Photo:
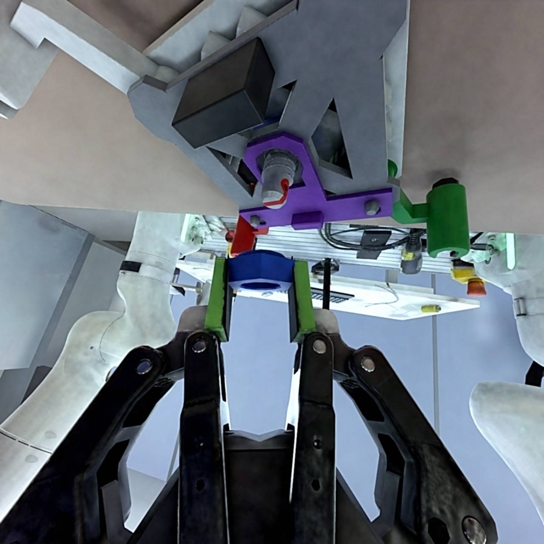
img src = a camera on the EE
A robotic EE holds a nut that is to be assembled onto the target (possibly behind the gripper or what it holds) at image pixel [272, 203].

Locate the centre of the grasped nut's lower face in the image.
[260, 257]
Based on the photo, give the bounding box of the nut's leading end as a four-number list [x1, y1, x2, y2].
[235, 248, 286, 264]
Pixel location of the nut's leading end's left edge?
[234, 256]
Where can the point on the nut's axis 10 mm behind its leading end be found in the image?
[260, 275]
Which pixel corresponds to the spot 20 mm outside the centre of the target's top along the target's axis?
[266, 233]
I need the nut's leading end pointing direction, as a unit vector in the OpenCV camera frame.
[0.00, -0.97, 0.25]
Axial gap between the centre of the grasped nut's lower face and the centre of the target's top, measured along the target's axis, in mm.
36.4 mm
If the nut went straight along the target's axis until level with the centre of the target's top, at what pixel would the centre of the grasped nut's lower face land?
[272, 200]
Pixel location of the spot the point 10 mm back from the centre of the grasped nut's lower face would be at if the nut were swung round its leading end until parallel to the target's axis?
[257, 275]
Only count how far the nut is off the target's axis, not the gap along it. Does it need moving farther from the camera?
Yes.
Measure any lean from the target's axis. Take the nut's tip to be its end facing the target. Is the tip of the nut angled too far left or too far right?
Too far left
